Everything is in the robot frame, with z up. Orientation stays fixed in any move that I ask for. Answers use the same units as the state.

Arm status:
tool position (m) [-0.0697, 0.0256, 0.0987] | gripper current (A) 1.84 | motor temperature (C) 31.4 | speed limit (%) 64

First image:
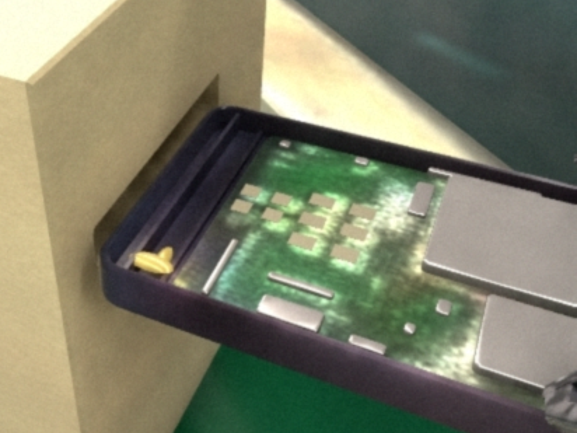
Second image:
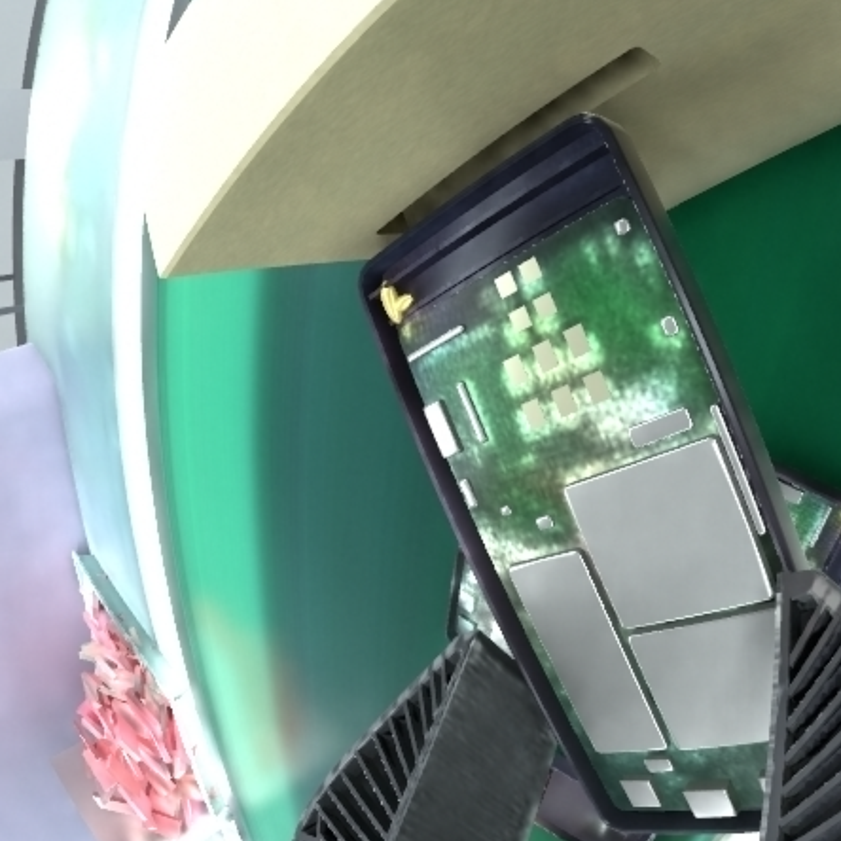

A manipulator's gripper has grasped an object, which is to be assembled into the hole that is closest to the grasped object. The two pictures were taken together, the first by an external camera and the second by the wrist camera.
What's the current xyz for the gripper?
[-0.0697, 0.0256, 0.0987]
